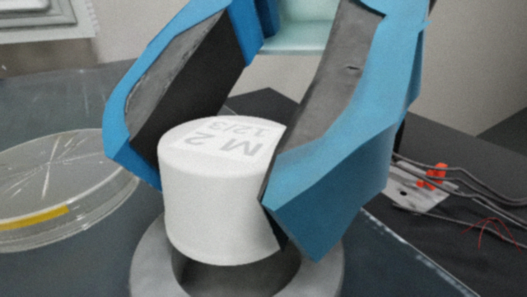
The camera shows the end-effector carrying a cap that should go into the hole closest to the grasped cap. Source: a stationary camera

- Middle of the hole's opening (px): [238, 241]
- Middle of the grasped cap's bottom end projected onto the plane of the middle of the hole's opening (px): [235, 234]
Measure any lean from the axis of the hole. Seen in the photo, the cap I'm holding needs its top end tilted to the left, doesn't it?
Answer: Yes
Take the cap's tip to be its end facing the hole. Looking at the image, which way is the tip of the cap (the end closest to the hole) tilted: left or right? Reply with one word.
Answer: left
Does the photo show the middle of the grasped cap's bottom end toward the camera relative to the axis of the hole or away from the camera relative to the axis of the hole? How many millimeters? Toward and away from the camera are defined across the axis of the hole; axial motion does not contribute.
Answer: 3 mm away
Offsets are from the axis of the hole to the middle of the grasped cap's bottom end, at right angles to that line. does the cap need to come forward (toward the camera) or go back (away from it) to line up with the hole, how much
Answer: forward, 3 mm
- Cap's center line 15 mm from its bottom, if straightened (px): [227, 176]
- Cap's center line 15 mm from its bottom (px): [231, 173]
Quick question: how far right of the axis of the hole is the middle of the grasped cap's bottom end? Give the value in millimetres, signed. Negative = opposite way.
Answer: -1
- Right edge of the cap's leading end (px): [294, 207]
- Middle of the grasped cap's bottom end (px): [232, 213]
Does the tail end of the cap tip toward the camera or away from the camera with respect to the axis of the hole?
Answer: Away
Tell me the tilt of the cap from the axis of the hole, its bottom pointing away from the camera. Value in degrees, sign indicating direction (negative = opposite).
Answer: -5
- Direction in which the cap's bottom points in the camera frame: [-0.03, 0.90, 0.43]
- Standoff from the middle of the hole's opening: 10 mm
